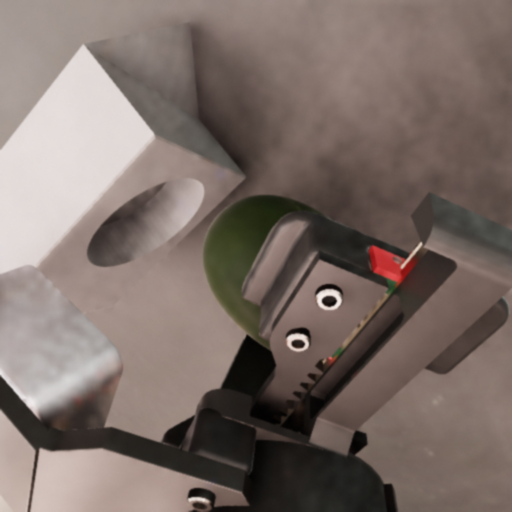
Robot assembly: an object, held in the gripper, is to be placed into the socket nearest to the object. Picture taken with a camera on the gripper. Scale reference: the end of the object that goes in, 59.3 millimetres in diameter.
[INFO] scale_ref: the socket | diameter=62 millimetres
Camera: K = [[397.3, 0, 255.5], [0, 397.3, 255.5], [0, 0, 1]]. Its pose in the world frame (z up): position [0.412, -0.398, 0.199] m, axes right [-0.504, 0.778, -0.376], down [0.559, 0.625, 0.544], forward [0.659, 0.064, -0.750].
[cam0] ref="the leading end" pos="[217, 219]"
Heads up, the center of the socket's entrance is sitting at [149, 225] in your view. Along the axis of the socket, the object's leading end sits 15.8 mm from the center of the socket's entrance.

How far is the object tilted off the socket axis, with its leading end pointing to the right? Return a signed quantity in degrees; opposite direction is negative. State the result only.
-12
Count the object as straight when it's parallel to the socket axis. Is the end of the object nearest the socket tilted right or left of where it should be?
left
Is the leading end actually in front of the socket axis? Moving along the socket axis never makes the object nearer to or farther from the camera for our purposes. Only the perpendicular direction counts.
no
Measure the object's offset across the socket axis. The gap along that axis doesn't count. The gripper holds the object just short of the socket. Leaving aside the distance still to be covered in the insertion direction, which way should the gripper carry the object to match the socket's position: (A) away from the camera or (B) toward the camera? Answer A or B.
B
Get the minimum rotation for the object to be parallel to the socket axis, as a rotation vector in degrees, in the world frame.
[10, 3, -7]
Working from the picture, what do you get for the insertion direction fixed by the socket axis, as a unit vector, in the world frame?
[0.00, -0.94, -0.33]
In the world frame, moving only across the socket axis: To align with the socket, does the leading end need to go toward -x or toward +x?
+x
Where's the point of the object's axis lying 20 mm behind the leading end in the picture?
[249, 244]
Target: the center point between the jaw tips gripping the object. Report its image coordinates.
[295, 273]
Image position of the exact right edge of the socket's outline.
[203, 186]
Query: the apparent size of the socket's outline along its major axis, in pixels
136 px
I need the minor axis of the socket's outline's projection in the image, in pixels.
55 px
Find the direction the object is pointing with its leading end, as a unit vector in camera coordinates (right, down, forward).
[-0.77, -0.62, 0.15]
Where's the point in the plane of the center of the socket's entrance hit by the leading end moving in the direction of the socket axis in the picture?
[198, 194]
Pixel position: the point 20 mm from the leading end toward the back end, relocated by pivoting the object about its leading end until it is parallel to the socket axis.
[242, 251]
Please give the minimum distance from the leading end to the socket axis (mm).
27.6 mm
